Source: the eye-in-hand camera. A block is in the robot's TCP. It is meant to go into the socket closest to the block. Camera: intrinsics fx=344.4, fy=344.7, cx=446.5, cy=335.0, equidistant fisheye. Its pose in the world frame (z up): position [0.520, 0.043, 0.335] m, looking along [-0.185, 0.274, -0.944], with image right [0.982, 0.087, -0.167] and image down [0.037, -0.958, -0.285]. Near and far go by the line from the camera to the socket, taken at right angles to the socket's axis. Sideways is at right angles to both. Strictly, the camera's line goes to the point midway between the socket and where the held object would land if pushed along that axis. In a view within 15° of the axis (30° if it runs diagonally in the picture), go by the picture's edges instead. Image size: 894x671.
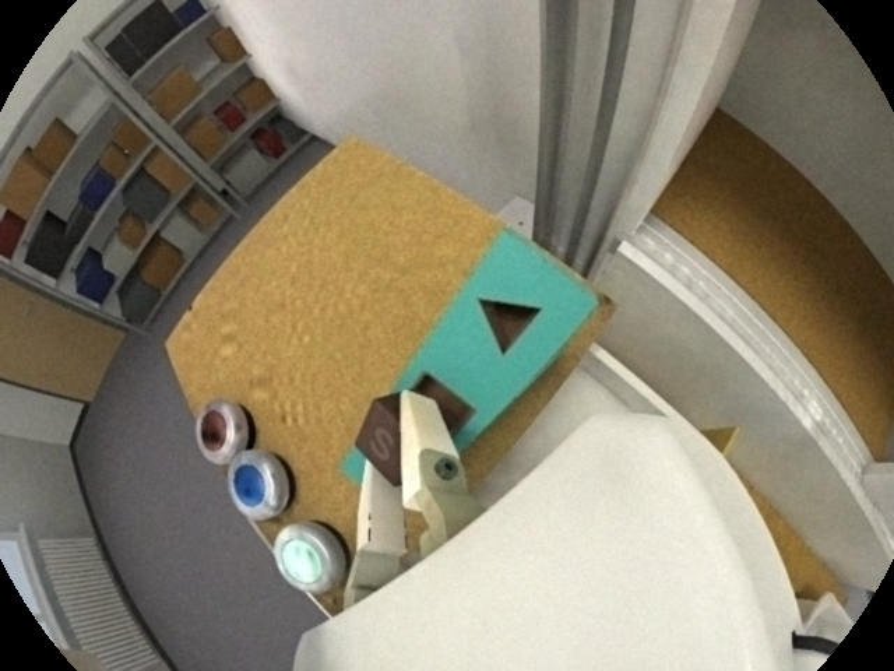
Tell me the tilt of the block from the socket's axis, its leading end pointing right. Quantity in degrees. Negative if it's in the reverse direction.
19
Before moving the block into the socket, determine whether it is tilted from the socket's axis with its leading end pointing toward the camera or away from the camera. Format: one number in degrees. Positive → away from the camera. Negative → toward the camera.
6
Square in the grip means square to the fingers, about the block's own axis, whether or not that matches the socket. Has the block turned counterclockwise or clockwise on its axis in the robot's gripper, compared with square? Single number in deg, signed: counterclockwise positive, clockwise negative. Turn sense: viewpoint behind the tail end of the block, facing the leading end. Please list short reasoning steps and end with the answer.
Across its leading end, its midline runs from [403, 408] to [445, 446]
Square in the fingers, that would run from [405, 406] to [444, 449]
So it's rolled about 7° counterclockwise
So: 7
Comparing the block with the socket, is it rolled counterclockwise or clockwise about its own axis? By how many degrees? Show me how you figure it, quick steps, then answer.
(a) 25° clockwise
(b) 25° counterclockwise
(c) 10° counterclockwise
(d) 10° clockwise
Across its leading end, its midline runs from [403, 408] to [445, 446]
Matched to the socket, that would run from [406, 405] to [443, 450]
So it's rolled about 10° counterclockwise
So: c
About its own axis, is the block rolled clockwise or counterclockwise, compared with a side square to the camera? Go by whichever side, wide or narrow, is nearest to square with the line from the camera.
counterclockwise
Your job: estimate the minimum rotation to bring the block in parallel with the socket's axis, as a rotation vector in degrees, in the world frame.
[15, 10, 10]
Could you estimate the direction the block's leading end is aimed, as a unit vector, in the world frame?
[0.37, 0.32, -0.87]
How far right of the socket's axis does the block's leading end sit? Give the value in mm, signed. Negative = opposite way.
0.7
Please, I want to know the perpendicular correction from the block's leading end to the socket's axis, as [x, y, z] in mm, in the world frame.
[-0.6, 0.3, 0.1]
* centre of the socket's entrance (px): [434, 410]
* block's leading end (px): [424, 427]
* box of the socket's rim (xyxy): [397, 372, 474, 445]
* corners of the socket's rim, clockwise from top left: [425, 372], [474, 411], [442, 445], [397, 410]
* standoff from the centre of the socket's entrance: 16.5 mm
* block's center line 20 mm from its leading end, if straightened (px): [408, 449]
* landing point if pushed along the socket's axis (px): [435, 411]
